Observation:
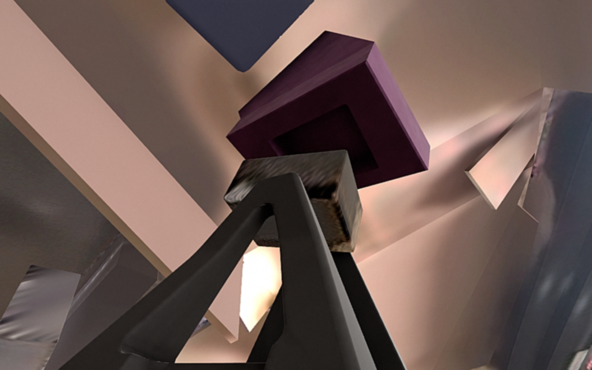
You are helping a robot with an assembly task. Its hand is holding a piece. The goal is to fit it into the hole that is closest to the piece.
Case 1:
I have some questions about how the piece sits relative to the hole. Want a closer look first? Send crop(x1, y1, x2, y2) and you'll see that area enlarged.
crop(180, 0, 430, 250)
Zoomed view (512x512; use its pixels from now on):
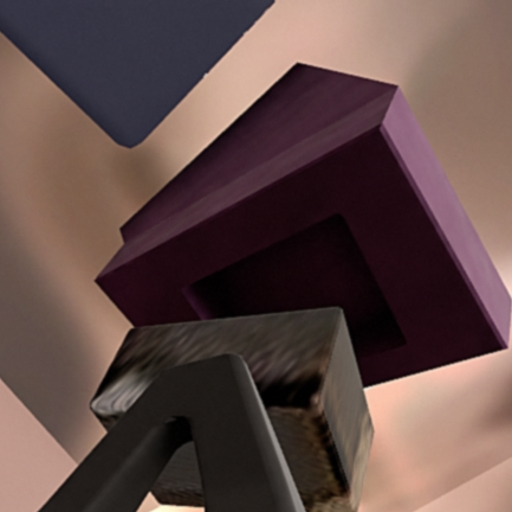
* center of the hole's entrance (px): (290, 314)
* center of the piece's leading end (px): (254, 376)
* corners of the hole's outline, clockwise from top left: (172, 291), (338, 212), (419, 340), (253, 391)
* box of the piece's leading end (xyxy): [131, 303, 375, 430]
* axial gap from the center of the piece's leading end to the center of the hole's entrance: 27.6 mm
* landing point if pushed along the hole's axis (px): (292, 292)
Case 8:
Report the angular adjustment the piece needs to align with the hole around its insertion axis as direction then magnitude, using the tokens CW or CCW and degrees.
CCW 16
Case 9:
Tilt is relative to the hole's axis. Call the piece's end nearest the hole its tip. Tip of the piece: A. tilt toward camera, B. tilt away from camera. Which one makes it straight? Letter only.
B
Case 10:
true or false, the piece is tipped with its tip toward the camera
true
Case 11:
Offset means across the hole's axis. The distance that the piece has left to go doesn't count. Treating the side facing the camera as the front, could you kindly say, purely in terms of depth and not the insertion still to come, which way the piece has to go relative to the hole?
Toward the back
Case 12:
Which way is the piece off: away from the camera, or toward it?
toward
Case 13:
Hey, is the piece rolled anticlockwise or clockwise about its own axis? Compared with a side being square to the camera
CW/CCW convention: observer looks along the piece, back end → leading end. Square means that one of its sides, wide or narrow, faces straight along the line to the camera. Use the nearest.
anticlockwise
